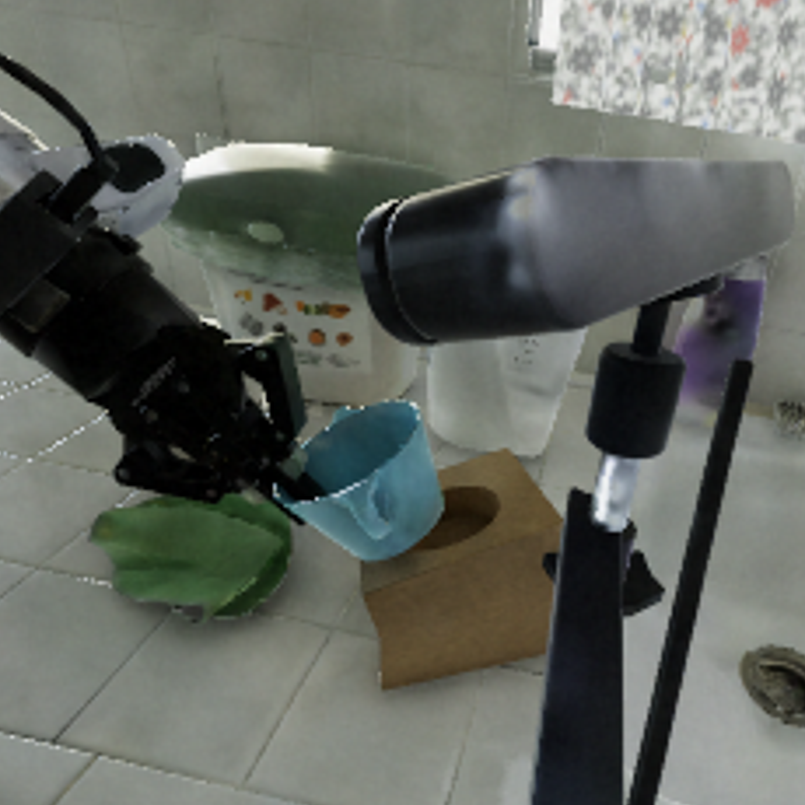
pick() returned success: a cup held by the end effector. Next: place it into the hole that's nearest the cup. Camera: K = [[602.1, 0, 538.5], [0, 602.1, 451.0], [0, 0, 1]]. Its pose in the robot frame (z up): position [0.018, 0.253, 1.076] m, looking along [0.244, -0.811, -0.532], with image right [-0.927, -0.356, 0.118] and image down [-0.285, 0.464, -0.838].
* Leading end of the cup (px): (398, 523)
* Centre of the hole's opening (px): (443, 516)
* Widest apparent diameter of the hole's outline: 119 px
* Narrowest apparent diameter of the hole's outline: 56 px
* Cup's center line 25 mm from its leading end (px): (379, 495)
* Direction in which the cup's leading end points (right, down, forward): [0.37, 0.76, 0.54]

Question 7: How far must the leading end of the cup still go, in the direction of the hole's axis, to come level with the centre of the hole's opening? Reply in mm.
Unclear from this far: about 0 to 38 mm. A closer look would settle it.
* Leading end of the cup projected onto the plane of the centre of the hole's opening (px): (403, 535)

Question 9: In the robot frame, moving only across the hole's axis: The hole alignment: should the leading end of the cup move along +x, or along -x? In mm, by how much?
Hard to tell from this view: probably between 19 mm -x and 6 mm -x. I'd look again from closer, or from another side.

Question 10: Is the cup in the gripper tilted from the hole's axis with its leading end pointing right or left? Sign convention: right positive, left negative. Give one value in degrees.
12

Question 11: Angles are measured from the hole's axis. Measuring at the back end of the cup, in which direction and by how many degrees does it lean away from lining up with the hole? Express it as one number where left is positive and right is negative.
+12°

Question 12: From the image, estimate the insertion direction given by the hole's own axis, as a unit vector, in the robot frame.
[-0.35, 0.00, -0.94]

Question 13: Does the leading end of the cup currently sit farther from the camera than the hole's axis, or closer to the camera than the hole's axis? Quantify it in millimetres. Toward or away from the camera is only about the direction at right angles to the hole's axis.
Hard to tell from this view: probably between 23 mm closer and 1 mm closer. I'd look again from closer, or from another side.

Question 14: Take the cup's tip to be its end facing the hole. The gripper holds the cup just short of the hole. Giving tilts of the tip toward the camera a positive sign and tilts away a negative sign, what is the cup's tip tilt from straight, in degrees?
-6°

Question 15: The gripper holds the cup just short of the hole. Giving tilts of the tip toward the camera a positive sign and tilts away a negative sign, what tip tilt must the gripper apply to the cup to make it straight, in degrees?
+6°

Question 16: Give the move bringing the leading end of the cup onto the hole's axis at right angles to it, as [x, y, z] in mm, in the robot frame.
[-16.9, -23.5, 6.3]
